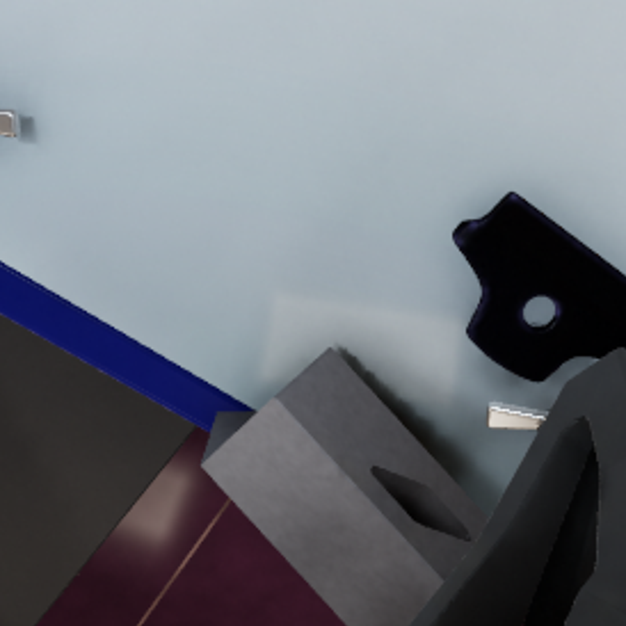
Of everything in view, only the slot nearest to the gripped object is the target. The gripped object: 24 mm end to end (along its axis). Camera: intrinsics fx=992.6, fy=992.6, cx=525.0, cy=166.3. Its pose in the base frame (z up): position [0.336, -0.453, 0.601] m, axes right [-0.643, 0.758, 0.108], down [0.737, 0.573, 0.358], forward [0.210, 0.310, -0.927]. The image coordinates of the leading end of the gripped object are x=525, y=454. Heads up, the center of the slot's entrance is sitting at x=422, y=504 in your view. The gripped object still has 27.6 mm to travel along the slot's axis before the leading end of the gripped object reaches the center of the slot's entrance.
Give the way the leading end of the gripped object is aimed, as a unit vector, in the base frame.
[0.97, -0.05, -0.26]
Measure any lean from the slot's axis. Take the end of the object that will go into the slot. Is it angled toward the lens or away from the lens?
Toward the lens
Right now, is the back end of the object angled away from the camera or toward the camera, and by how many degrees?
Away from the camera, 3 degrees
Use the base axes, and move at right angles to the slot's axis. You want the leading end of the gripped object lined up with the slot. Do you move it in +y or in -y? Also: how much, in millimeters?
-y, 3.1 mm
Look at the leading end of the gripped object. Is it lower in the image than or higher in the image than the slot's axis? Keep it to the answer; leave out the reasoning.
lower
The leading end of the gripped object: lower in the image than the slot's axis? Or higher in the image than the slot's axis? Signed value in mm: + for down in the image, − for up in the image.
+3.9
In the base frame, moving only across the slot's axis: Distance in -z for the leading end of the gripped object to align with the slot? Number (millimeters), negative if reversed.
+2.3
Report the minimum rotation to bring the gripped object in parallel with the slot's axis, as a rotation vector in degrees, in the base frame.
[1, 2, 3]
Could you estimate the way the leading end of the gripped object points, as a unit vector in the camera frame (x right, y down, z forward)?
[-0.68, 0.59, 0.42]
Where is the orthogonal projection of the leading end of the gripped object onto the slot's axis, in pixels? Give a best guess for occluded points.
x=513, y=436
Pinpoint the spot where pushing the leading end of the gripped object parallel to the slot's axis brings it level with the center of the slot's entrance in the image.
x=432, y=521
